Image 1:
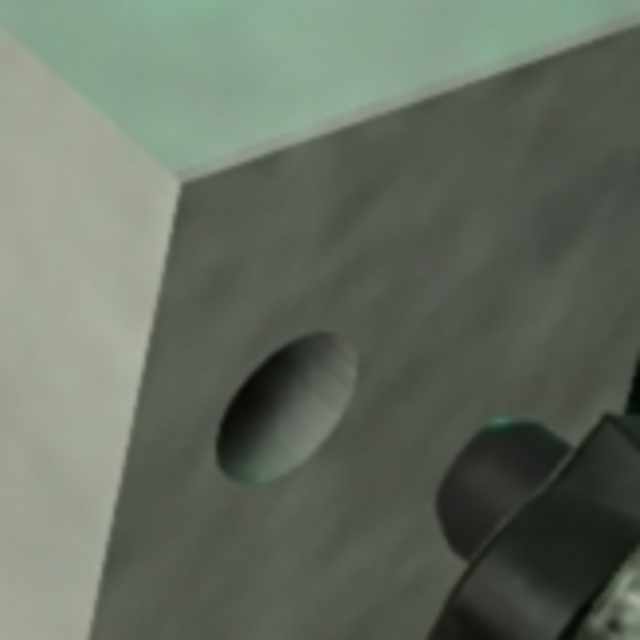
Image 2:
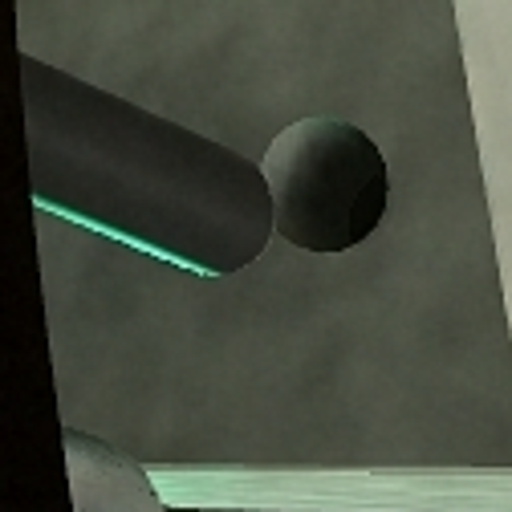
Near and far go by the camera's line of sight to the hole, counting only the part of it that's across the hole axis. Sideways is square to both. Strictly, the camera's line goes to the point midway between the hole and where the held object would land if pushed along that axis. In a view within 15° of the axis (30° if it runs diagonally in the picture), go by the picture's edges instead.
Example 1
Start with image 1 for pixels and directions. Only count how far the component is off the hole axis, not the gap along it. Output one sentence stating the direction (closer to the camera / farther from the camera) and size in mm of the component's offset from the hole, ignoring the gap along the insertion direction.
The component is 4 mm closer to the camera.

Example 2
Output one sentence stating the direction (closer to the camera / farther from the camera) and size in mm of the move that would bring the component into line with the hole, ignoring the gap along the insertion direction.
Move it 4 mm farther from the camera.

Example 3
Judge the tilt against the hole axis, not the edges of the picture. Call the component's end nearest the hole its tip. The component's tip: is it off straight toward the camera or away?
Toward, by 12°.

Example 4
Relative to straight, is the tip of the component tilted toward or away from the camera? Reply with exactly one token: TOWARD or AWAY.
TOWARD

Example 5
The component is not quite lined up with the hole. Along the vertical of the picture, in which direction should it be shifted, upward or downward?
Downward

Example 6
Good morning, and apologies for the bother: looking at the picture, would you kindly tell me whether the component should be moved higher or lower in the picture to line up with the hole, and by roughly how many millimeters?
Lower, by 5 mm
